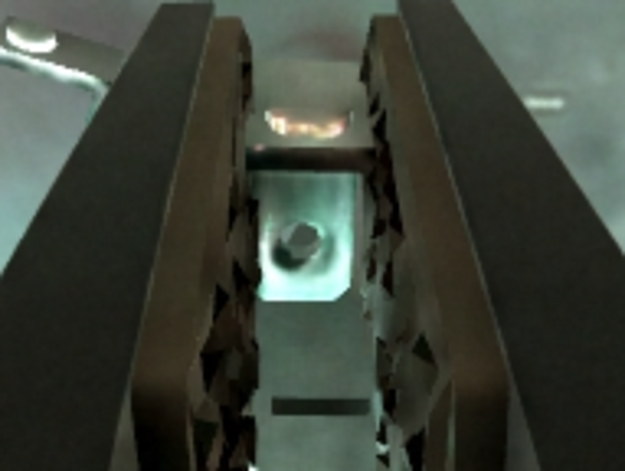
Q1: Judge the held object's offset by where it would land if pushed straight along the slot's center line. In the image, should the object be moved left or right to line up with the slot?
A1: Right
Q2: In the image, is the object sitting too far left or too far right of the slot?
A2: Left
